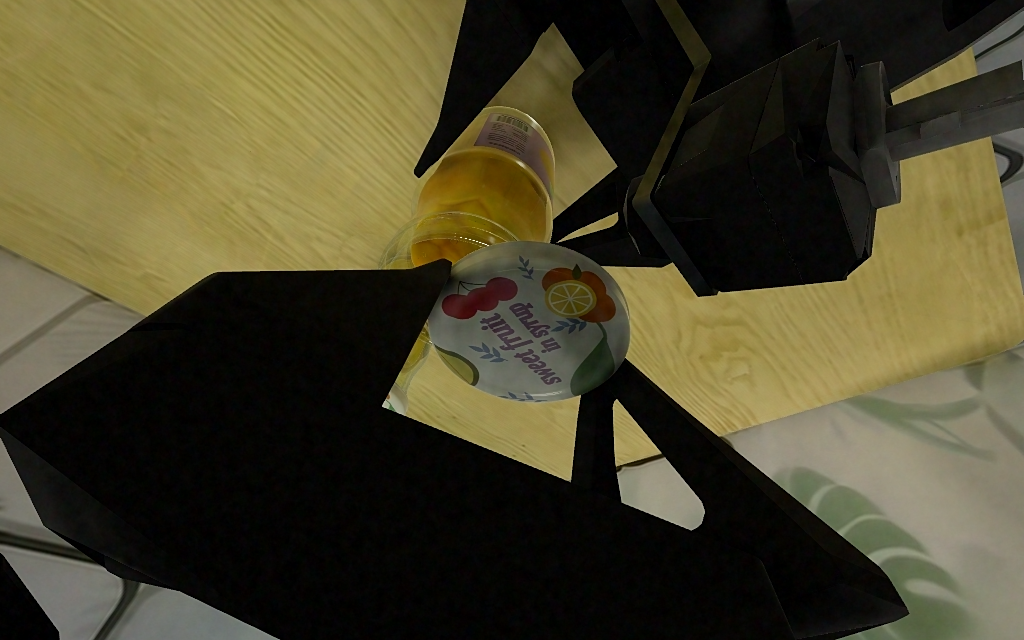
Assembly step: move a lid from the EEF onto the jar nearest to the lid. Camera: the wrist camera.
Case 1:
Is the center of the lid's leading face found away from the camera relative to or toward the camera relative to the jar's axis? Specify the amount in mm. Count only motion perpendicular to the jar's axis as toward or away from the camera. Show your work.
Leading end at [528, 325], jar at [456, 302]
Gap along the axis ≈ 10.4 mm
Pushed straight on, it lands at [530, 303]
Its miss has a component of 15.4 px toward the camera
Scale that way ≈ 2.25 px/mm
Offset = 15.4 / 2.25 = 6.8 mm
=> 6.8 mm toward
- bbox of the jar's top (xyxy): [376, 232, 534, 355]
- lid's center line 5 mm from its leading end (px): [527, 336]
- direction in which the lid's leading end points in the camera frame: [0.11, -0.67, 0.73]
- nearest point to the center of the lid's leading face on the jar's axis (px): [449, 324]
